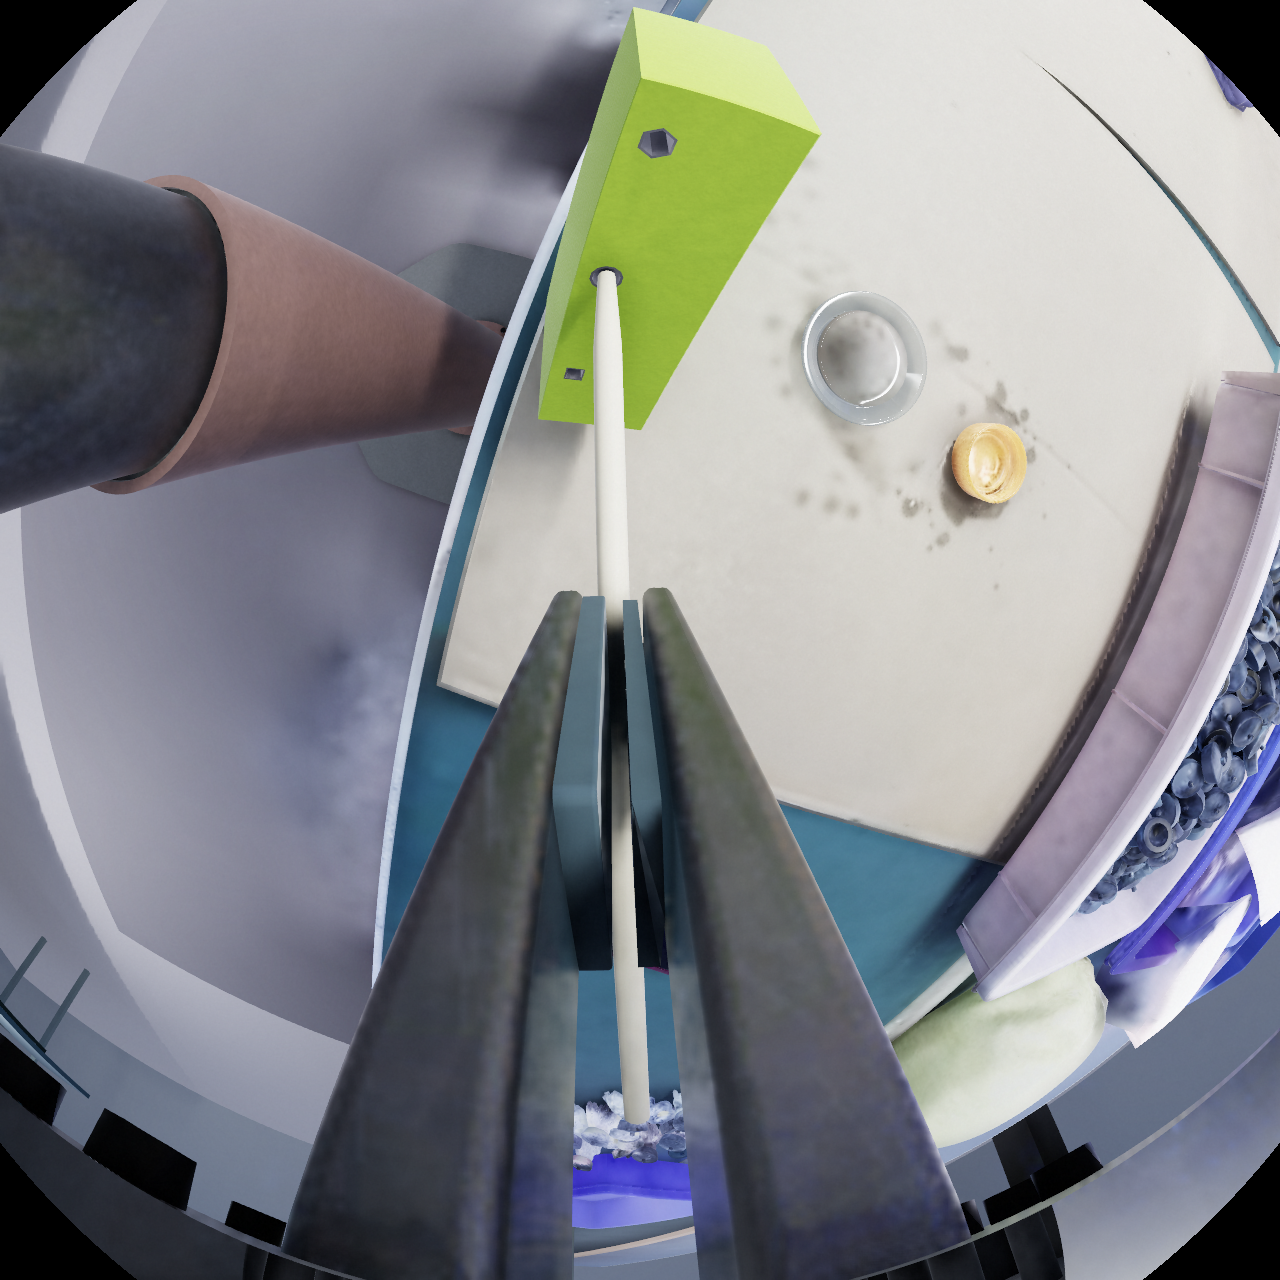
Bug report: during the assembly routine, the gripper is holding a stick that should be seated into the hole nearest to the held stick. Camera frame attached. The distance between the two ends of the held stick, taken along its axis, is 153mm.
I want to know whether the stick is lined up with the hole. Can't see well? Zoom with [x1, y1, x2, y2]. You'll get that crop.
[520, 170, 710, 360]
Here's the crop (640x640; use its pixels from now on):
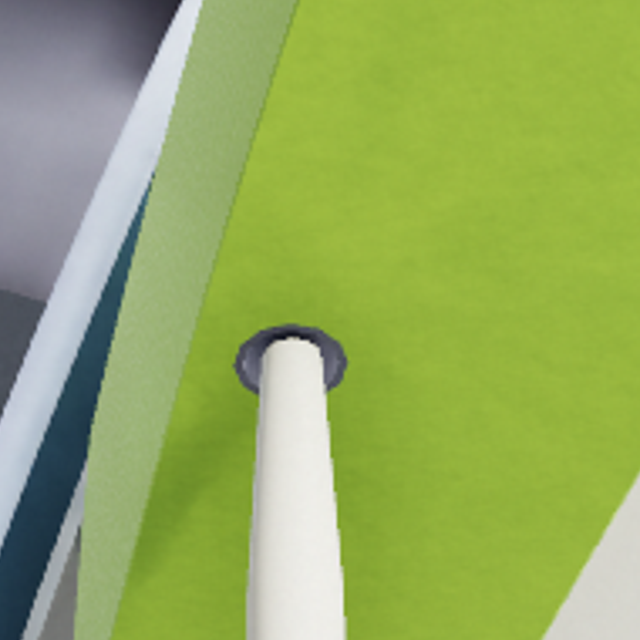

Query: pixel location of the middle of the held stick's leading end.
(291, 352)

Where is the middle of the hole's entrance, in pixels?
(290, 364)

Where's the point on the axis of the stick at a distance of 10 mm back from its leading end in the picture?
(293, 481)

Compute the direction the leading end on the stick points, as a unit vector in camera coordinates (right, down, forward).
[-0.04, -0.99, 0.11]

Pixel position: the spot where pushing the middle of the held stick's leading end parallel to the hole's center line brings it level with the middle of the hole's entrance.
(291, 314)

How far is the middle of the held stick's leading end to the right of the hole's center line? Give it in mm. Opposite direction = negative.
0.0

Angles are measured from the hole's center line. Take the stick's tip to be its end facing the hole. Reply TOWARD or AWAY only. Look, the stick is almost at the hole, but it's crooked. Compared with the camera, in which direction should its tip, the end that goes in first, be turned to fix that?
AWAY

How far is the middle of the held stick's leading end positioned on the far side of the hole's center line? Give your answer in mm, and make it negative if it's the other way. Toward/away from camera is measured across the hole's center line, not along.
-4.1

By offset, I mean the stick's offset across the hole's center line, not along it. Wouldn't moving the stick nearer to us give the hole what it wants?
No
